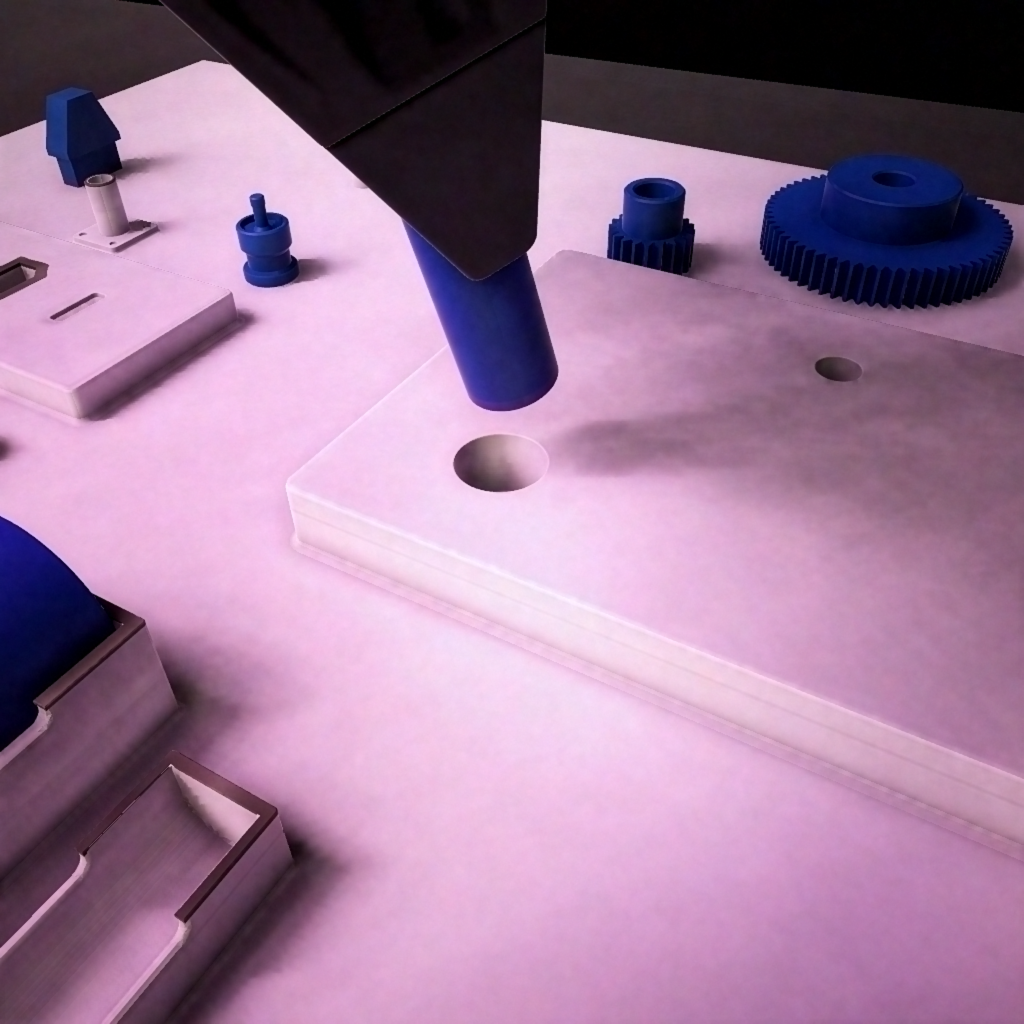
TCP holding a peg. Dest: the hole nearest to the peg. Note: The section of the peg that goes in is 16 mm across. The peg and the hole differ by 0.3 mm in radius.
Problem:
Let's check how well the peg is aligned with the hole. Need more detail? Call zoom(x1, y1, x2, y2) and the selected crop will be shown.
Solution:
zoom(390, 250, 760, 620)
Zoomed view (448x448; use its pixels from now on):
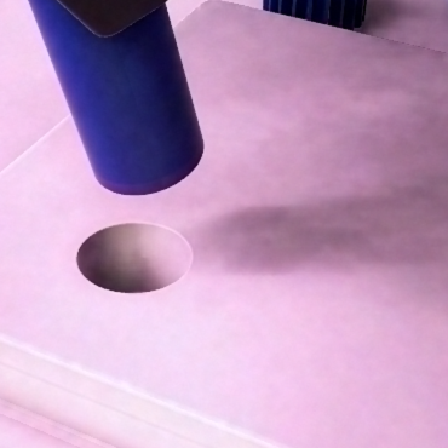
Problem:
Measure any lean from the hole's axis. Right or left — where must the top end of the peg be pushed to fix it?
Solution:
It must be pushed to the right.
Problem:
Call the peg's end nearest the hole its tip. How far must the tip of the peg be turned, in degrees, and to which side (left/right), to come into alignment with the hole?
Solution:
13 degrees, left
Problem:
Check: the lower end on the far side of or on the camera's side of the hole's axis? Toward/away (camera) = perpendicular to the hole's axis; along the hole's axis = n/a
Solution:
Far side
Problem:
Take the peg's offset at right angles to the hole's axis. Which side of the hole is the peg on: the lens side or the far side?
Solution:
the far side
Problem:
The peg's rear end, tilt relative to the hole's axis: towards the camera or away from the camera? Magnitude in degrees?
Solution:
8° towards
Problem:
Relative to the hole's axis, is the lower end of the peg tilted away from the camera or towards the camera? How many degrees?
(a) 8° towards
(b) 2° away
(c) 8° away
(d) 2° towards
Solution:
c
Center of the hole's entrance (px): (134, 255)
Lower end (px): (148, 157)
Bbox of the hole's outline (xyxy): [78, 222, 191, 291]
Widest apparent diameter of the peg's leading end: 115 px
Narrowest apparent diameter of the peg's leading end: 74 px
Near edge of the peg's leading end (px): (151, 196)
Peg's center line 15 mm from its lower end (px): (121, 72)
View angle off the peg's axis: 50°
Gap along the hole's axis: 1.61 cm
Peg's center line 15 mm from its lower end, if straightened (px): (146, 60)
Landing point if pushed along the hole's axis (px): (150, 249)
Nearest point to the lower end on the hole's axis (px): (130, 163)
